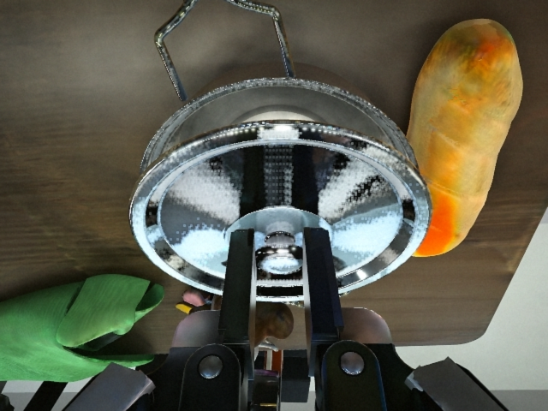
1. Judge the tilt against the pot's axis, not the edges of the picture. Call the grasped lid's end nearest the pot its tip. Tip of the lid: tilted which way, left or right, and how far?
2° to the left
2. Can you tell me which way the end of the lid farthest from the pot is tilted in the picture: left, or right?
Right
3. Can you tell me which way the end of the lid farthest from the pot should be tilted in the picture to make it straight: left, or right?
Left
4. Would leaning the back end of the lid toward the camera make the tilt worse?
No
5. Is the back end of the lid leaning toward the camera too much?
No
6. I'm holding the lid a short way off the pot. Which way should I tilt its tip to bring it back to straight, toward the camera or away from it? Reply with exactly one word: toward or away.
away
